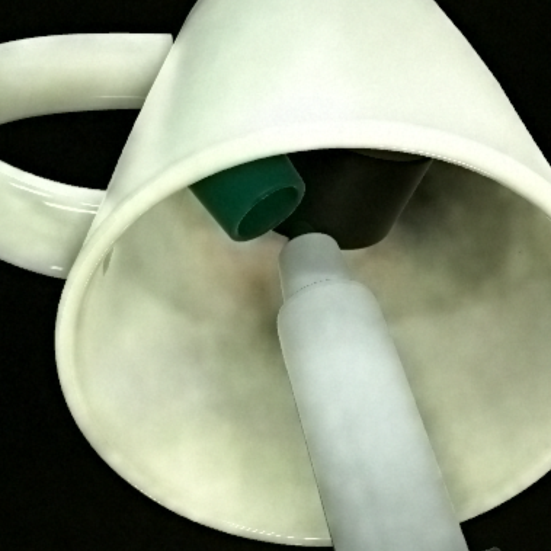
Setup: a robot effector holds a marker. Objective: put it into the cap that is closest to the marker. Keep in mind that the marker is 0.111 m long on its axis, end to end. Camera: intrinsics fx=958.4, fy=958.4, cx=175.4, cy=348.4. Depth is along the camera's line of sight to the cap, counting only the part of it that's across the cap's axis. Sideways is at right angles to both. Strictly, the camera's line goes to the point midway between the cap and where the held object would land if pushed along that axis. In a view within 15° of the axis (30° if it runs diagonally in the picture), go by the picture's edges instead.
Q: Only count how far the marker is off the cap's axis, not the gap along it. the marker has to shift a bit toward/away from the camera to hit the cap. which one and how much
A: toward, 5.6 mm

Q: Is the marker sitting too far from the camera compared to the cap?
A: Yes

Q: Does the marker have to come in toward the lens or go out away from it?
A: in

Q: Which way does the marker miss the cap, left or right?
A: right

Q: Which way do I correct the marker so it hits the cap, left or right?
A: left

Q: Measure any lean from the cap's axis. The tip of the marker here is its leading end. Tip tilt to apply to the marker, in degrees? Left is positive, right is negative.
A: +13°

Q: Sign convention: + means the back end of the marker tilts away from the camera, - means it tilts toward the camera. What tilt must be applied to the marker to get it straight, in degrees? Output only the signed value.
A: +25

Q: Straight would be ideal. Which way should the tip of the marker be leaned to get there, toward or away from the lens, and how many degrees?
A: Toward the lens, 25°

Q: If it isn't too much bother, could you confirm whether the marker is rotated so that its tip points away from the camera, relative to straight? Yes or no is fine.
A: Yes
